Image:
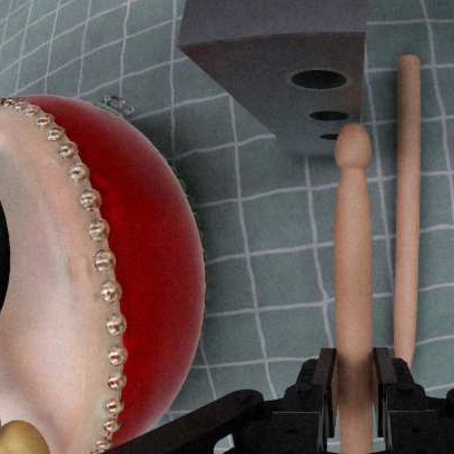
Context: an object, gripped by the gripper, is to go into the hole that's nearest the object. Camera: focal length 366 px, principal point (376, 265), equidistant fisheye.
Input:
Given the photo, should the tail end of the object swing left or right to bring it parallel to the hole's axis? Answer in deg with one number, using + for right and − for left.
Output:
-1.1
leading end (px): (353, 123)
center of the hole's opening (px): (329, 116)
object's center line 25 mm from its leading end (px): (353, 186)
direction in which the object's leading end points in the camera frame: [0.00, -0.99, -0.15]
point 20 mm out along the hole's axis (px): (327, 165)
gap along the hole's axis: 2.9 mm
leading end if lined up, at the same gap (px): (329, 123)
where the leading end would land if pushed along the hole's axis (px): (353, 116)
